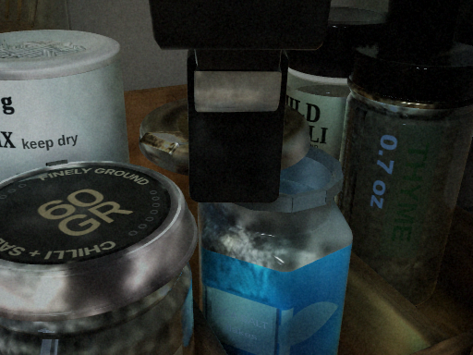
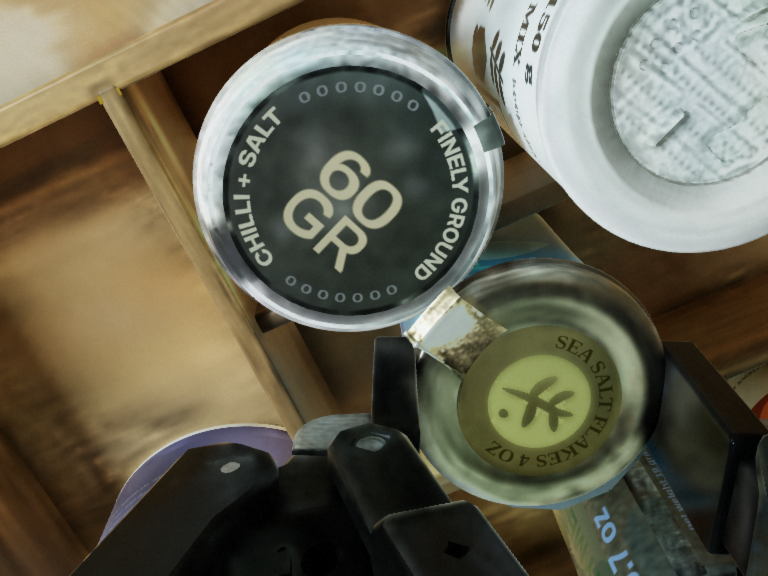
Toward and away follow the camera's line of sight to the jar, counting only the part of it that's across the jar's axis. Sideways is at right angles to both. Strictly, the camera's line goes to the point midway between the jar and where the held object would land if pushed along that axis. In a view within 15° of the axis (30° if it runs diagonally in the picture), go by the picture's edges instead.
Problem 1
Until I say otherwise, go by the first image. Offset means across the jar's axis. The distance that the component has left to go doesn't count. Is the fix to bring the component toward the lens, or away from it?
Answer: Away from the lens, 9 mm.

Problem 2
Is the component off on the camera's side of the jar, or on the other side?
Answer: the camera's side

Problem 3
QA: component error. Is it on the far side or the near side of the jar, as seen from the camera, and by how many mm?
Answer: Near side, 9 mm

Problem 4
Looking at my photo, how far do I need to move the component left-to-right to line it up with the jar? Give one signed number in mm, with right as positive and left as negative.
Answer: +15 mm

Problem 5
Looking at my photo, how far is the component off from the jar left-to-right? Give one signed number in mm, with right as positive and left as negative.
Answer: -15 mm
